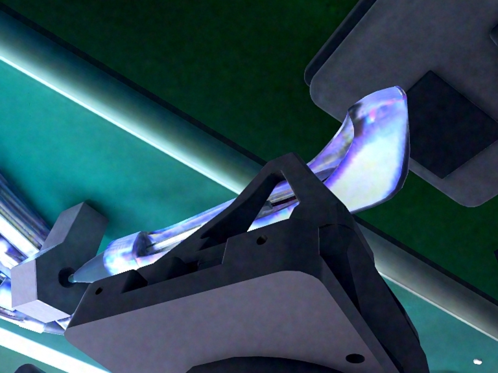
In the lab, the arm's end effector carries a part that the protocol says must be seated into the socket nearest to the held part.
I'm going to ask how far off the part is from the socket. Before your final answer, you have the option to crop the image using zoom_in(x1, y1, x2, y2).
zoom_in(30, 210, 130, 310)
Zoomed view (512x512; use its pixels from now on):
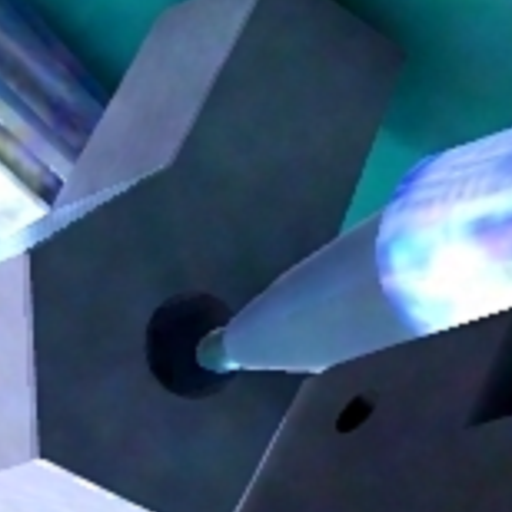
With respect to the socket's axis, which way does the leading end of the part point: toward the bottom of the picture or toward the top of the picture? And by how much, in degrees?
Down, 2 degrees
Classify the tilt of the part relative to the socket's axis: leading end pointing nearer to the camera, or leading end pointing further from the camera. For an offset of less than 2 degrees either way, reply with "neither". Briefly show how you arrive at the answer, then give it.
If it were straight, the part would be seen about 35° from end-on
It's seen about 44° from end-on
Its back end leans 44 - 35 = 9° further from the camera, so its leading end points nearer to the camera
Final answer: Nearer
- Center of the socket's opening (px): [195, 344]
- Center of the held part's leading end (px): [206, 356]
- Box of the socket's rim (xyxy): [144, 291, 243, 398]
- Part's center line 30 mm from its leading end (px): [425, 271]
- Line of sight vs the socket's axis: 35 degrees
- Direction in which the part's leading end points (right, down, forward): [-0.87, 0.36, 0.33]
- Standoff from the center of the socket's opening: 1.0 mm
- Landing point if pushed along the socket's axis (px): [200, 358]
